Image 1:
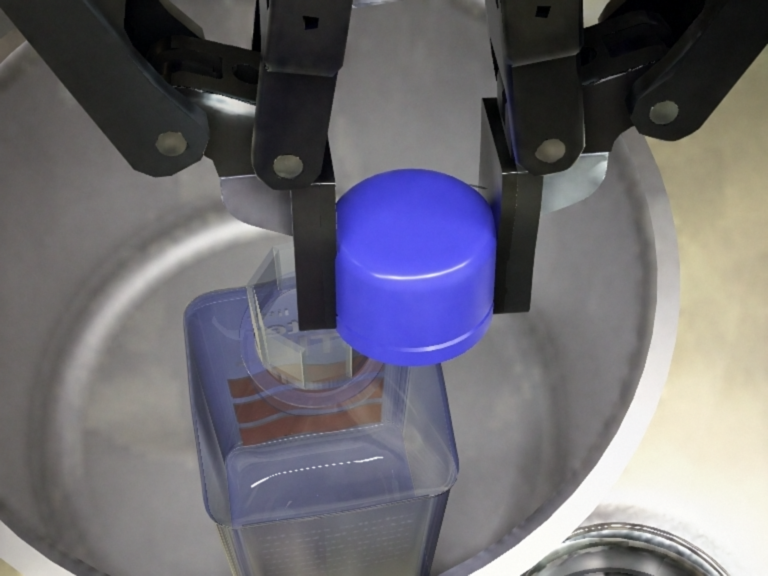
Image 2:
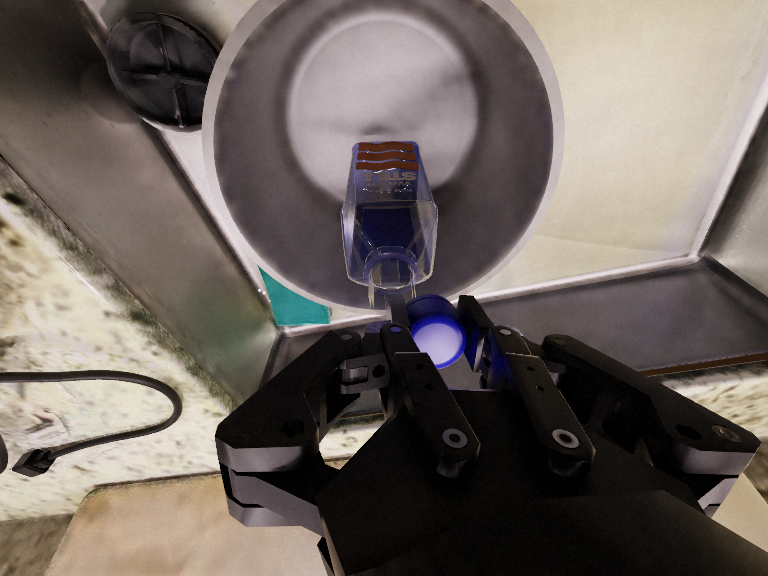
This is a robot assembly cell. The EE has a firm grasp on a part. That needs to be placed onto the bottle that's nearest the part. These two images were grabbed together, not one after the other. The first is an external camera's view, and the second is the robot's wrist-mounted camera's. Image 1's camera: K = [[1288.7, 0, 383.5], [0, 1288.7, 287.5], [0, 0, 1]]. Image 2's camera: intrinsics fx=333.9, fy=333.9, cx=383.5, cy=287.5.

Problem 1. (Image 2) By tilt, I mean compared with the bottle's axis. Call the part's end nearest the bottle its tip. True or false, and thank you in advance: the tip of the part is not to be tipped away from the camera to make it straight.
True

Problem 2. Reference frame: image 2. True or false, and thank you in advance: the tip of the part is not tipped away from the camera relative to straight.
False

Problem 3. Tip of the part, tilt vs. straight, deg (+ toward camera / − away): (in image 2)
-18°

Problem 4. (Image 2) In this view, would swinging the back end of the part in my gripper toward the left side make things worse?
No

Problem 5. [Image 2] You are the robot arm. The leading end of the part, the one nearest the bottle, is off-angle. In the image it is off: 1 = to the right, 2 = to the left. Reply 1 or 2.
2

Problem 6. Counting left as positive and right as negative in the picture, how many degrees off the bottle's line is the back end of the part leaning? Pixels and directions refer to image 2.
-3°

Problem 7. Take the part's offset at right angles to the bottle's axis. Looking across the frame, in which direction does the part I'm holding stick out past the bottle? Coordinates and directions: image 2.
To the right.

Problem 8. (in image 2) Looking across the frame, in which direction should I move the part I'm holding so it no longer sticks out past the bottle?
To the left.

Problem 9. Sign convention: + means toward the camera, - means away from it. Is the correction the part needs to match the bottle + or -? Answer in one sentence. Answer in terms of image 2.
The correction is +.
